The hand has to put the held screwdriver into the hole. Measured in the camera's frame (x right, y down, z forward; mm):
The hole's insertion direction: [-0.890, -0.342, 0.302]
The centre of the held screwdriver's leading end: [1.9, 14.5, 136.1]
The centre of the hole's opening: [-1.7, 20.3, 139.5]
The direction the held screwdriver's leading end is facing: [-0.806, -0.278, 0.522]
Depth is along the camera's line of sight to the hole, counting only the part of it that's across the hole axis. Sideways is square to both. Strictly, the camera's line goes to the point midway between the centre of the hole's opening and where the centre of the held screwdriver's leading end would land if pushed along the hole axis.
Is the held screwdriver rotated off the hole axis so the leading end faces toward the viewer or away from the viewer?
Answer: away
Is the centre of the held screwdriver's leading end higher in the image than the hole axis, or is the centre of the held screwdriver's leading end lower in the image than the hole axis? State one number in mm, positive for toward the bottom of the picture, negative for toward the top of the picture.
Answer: -6.3
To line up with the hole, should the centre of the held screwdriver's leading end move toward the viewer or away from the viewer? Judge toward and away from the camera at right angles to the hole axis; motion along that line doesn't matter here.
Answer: away
